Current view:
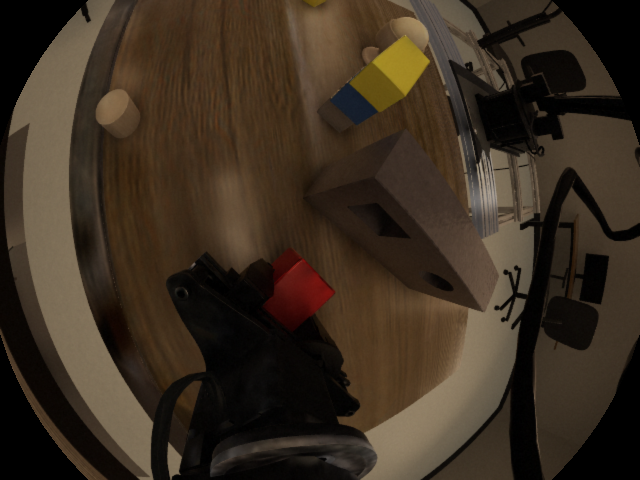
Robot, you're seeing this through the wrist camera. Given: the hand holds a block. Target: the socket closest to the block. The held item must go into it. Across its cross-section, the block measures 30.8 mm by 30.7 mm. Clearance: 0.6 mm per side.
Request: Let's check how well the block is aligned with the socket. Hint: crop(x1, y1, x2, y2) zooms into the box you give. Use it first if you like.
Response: crop(240, 150, 460, 370)
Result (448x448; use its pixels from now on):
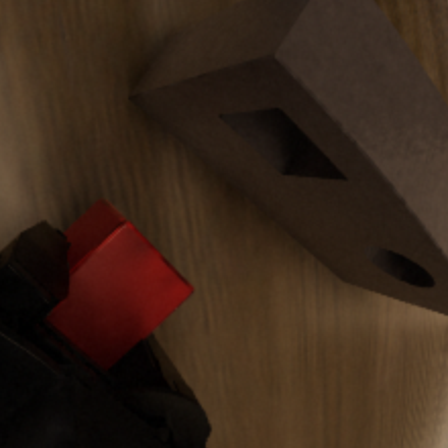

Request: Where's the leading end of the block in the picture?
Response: (147,240)

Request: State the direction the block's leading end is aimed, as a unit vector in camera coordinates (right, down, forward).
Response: [0.72, -0.68, 0.13]

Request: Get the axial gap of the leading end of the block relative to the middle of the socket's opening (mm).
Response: 44 mm

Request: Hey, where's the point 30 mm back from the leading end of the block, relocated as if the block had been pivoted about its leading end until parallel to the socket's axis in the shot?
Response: (91,323)

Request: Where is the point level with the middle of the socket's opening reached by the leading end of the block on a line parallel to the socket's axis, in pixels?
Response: (224,124)

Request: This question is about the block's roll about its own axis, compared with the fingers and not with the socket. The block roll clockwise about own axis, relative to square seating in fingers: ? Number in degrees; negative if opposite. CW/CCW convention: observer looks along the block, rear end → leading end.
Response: +5

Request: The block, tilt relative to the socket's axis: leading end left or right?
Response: Right

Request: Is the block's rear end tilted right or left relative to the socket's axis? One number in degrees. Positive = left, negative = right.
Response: +13

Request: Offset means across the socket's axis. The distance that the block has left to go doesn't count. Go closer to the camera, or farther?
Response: Closer.

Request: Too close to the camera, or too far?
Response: Too far.

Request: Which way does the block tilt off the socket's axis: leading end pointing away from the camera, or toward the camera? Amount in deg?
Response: Toward, 1°

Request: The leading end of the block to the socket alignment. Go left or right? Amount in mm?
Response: Right, 18 mm

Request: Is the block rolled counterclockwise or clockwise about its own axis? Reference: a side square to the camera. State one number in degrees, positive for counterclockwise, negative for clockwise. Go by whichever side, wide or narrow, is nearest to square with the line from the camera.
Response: -24
